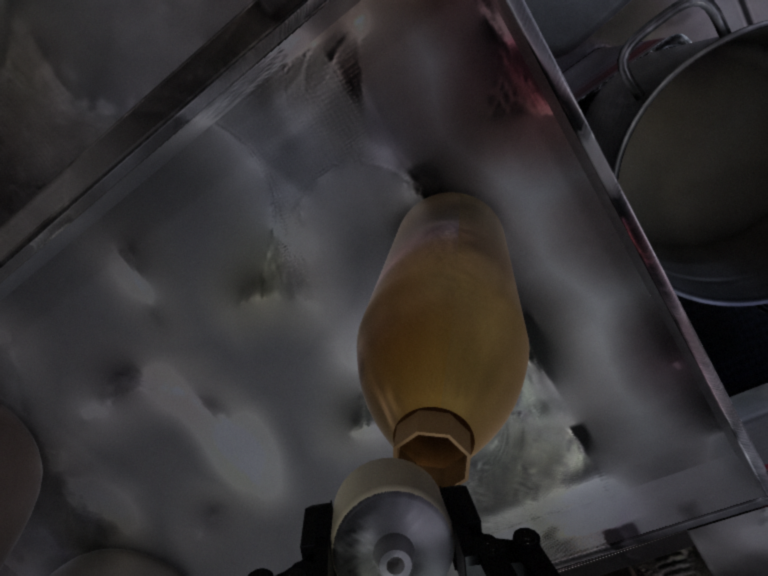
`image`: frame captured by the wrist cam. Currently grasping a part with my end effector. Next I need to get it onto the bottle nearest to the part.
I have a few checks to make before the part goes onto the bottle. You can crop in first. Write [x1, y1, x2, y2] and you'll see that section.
[270, 326, 520, 576]
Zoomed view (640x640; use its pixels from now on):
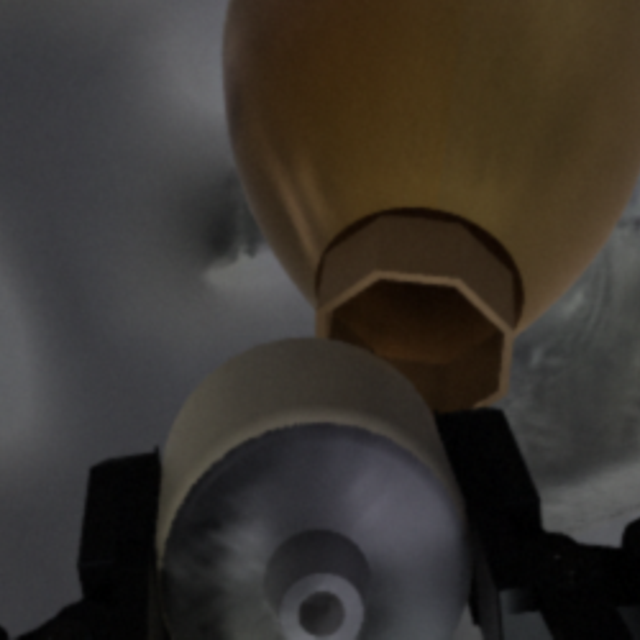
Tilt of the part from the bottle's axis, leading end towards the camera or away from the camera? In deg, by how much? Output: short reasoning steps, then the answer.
If it were straight, the part would be seen about 48° from end-on
It's seen about 26° from end-on
Its tail end leans 48 - 26 = 22° towards the camera, so its leading end points away from the camera
Answer: 22° away
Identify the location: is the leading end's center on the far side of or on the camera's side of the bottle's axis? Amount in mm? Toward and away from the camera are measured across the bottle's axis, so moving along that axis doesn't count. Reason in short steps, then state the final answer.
Leading end at (303, 472), bottle at (412, 353)
Gap along the axis ≈ 26.5 mm
Pushed straight on, it lands at (325, 331)
Its miss has a component of 9.4 px towards the camera
Scale that way ≈ 5.22 px/mm
Offset = 9.4 / 5.22 = 1.8 mm
Answer: 1.8 mm to the camera's side
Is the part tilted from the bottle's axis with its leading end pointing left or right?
Left
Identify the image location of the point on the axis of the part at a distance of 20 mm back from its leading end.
(313, 556)
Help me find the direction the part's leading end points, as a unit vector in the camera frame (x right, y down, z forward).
[-0.05, -0.03, 1.00]
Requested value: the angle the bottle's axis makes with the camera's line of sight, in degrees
43
